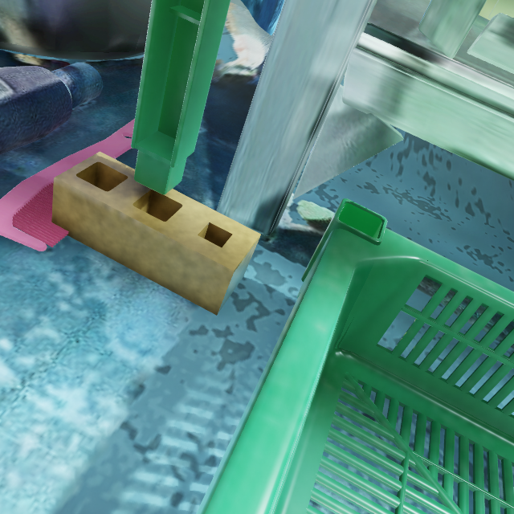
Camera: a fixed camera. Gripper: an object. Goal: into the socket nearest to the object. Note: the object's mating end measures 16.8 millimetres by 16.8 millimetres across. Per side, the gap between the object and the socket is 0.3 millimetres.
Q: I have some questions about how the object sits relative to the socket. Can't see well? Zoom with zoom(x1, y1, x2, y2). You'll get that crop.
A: zoom(90, 50, 290, 250)
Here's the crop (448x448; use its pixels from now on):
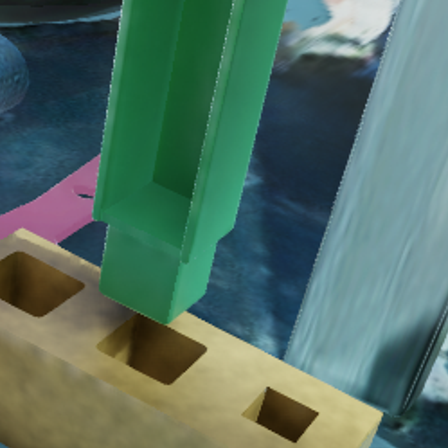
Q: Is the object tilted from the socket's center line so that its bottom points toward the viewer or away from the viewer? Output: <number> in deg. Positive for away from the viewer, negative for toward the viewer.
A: 0
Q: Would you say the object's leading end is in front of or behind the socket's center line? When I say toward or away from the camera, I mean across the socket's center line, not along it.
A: behind
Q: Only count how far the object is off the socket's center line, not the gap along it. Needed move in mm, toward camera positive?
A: 10 mm
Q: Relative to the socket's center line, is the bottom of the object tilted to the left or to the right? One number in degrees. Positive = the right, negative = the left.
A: 1
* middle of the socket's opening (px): (153,347)
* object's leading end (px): (152,295)
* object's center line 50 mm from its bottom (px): (197,63)
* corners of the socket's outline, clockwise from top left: (92,347), (138,311), (210,348), (168,387)
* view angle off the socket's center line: 54°
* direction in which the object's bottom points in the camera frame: [-0.29, 0.72, 0.63]
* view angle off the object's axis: 56°
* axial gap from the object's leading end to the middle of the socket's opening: 6 mm
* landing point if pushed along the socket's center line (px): (147,317)
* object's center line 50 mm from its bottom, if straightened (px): (201,65)
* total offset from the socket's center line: 10 mm
